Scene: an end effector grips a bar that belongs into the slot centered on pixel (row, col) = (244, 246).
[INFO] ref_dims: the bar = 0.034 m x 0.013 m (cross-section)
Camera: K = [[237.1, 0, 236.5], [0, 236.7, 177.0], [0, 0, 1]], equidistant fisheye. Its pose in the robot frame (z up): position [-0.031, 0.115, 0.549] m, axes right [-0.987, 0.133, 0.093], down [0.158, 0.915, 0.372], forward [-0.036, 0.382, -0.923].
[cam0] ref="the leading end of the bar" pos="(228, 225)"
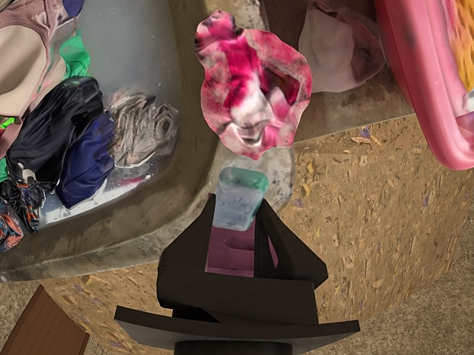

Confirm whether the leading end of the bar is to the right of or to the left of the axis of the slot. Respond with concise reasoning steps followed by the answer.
Leading end at (228, 225), slot at (246, 244)
Gap along the axis ≈ 13.9 mm
Pushed straight in, it lands at (225, 238)
Its miss has a component of 22.0 px left
Scale that way ≈ 1.16 px/mm
Offset = 22.0 / 1.16 = 19.0 mm
=> Left
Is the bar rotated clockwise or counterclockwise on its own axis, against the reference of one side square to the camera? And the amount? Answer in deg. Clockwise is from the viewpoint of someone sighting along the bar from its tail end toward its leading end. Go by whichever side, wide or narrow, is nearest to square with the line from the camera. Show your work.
Across its leading end, its midline runs from (211, 222) to (245, 227)
Square to the camera, that would run from (212, 219) to (244, 230)
So it's rolled about 12° counterclockwise
=> 12 deg counterclockwise
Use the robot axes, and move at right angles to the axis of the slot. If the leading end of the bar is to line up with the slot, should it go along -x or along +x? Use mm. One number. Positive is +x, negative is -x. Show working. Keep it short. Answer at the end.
Move right ≈ 19.0 mm, along [-0.90, 0.35, 0.25]
Move to the far side ≈ 0.2 mm, along [-0.24, 0.09, -0.97]
x: 19.0 × -0.9 + 0.2 × -0.24 = -17.1 mm
=> -17.1
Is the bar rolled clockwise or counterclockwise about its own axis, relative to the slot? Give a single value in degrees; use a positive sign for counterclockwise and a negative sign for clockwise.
-3
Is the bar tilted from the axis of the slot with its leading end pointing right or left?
Left
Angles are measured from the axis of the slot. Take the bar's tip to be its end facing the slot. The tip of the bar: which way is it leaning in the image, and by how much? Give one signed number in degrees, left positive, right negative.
4°
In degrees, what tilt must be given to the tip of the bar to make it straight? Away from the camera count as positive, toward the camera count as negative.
-23°
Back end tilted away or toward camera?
toward
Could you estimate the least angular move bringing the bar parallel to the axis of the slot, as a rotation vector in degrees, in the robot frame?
[22, -8, -2]
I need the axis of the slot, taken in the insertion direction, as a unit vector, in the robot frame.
[0.36, 0.93, 0.00]
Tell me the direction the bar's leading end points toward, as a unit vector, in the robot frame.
[0.29, 0.87, -0.40]
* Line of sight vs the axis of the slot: 55 deg
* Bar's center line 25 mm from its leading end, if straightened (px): (235, 199)
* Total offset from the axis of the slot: 19.0 mm
